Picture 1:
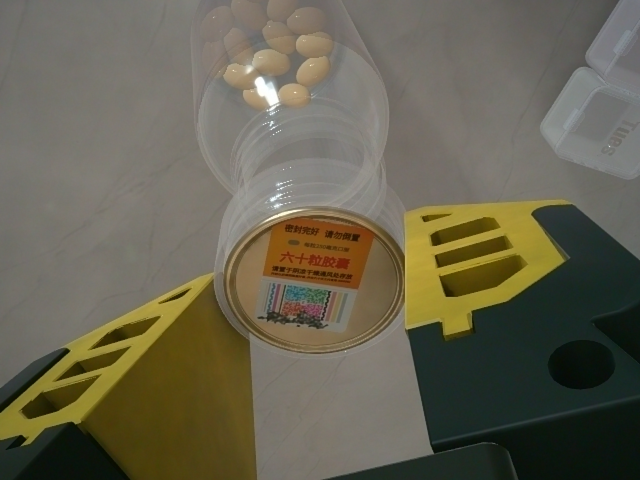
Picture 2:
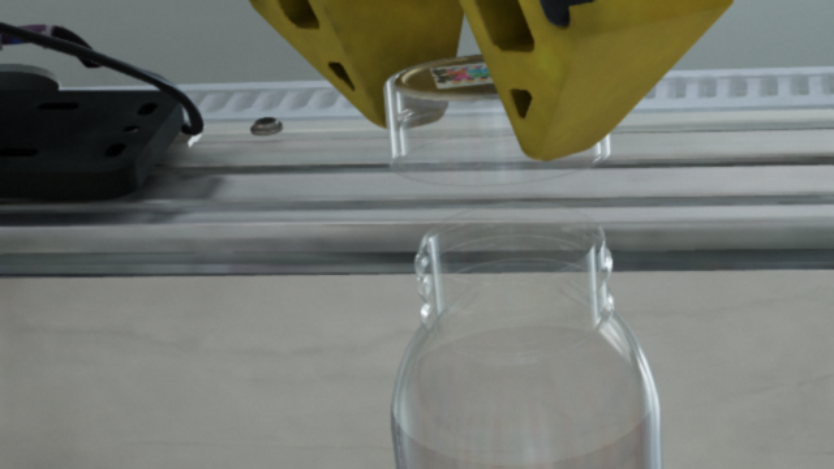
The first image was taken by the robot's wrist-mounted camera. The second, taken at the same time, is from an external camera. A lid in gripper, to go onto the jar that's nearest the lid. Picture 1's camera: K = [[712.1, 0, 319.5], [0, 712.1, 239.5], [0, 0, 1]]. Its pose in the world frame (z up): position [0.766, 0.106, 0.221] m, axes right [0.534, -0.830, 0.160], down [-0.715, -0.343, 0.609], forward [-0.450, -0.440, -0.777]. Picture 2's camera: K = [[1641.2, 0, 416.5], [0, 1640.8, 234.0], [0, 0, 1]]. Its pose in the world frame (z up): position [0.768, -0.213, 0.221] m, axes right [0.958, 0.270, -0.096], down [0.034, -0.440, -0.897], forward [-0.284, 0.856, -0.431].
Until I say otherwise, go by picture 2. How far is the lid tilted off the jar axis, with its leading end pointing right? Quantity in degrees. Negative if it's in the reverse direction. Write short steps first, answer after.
Leading end at (500, 156)
10 mm back along its center line: (496, 100)
If it were straight, that would be at (496, 103)
The difference has a component of 0.4 px right
At about 5.79 px/mm, that's 0.4 / 5.79 = 0.1 mm
Its back end leans asin(0.1 / 10) = 1° that way, so its leading end points left
So: -1

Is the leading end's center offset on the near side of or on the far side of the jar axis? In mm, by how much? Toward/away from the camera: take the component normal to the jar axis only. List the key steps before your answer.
Picture 2: leading end at (500, 156), jar at (511, 240)
Picture 1: leading end at (315, 241), jar at (313, 197)
Let g be the gap along the axis, d the offset away from picture 2's camera, and s the offset to the right in picture 2
s ≈ -0.7 mm
In picture 2 it looks 14.8 mm out along the axis: 0.9 g + 0.44 d = 14.8
In picture 1 it looks -2.0 mm across the axis (right is positive): -0.86 d + 0.5 s = -2.0
Solving: g = 15.5 mm, d = 1.9 mm
So: far side, 1.9 mm

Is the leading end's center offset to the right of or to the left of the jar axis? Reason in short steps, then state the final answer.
Leading end at (500, 156), jar at (511, 240)
Gap along the axis ≈ 15.5 mm
Pushed straight on, it lands at (506, 236)
Its miss has a component of 4.1 px left
Scale that way ≈ 5.6 px/mm
Offset = 4.1 / 5.6 = 0.7 mm
So: left

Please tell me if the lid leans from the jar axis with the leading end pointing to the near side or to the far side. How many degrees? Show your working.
If it were straight, the lid would be seen about 67° from end-on
It's seen about 76° from end-on
Its back end leans 76 - 67 = 9° to the far side, so its leading end points to the near side
So: near side, 9°
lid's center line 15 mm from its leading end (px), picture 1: (316, 287)
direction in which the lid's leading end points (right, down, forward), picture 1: [-0.02, -0.57, 0.82]
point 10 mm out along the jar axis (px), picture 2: (507, 189)
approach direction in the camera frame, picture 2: [0.10, 0.90, 0.43]
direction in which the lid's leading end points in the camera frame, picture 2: [0.09, 0.95, 0.29]
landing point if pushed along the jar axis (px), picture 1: (304, 198)
